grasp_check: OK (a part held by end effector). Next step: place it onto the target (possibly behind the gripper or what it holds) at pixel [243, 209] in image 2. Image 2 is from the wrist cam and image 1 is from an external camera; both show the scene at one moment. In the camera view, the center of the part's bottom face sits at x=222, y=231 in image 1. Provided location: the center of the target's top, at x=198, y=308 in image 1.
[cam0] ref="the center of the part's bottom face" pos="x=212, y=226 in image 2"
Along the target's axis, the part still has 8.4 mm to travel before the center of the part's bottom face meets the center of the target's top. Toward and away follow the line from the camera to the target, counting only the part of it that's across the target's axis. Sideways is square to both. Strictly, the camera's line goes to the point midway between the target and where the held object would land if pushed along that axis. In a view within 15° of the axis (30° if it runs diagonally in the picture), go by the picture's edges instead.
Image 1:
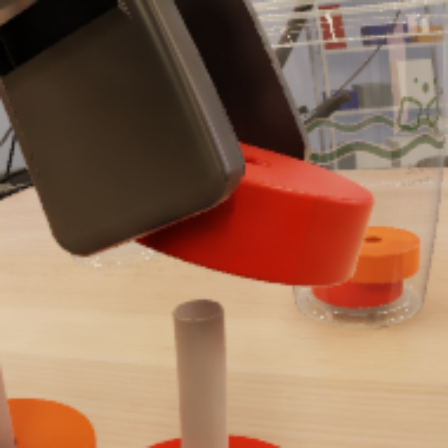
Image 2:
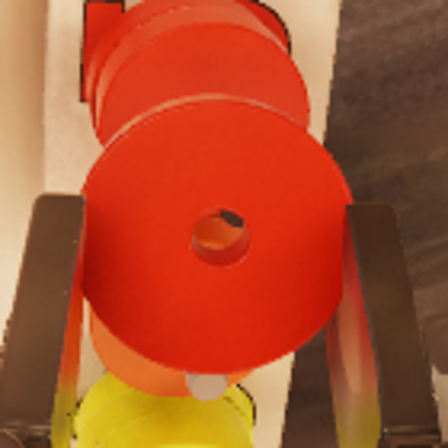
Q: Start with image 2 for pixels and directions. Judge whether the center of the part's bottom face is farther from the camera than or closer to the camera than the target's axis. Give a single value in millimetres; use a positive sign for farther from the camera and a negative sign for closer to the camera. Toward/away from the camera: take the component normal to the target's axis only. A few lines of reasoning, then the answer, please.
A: Image 2: leading end at x=212, y=226, target at x=243, y=209
Image 1: leading end at x=222, y=231, target at x=198, y=308
Let g be the gap along the axis, d the offset away from image 2's camera, and s the offset to the right in image 2
s ≈ -4.9 mm
In image 2 it looks 0.7 mm out along the axis: 0.51 g + 0.86 d + 0.03 s = 0.7
In image 1 it looks 9.6 mm out along the axis: 0.93 g + 0.01 d - 0.37 s = 9.6
Solving: g = 8.4 mm, d = -4.0 mm
Answer: -4.0
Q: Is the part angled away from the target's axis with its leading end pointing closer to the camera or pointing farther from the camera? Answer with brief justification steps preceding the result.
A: Leading end at x=212, y=226
10 mm back along its center line: x=215, y=241
If it were straight, that would be at x=224, y=263
The difference has a component of 21.2 px closer to the camera
At about 6.51 px/mm, that's 21.2 / 6.51 = 3.3 mm
Its rear end leans asin(3.3 / 10) = 19° that way, so its leading end points farther from the camera
Answer: farther
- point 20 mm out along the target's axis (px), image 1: x=181, y=152
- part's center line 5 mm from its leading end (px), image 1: x=230, y=195
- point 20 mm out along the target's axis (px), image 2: x=271, y=281
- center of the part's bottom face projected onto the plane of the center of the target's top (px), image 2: x=203, y=197
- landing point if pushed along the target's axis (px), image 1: x=226, y=292
